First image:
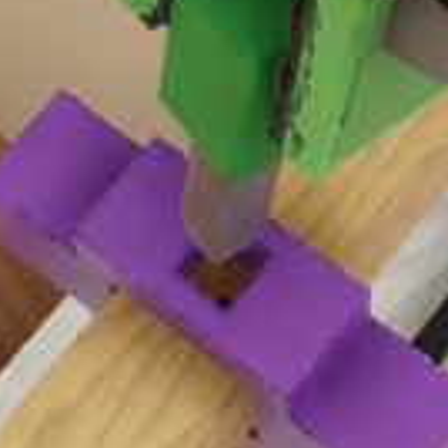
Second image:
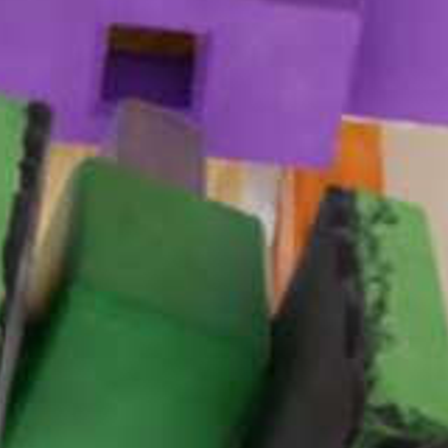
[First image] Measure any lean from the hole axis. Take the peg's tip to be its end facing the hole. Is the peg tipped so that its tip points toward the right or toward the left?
Its tip points toward the left.
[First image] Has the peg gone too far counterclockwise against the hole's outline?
No
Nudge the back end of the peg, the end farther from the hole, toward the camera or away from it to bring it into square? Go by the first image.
Toward the camera
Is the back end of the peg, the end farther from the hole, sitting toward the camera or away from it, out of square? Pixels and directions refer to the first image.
Away from it
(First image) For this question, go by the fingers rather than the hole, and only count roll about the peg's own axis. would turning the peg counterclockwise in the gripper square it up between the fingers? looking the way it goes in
yes
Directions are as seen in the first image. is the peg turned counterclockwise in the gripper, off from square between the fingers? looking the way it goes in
no
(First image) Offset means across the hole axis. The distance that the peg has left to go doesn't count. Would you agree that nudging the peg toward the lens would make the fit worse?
Yes
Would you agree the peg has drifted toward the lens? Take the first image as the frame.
Yes
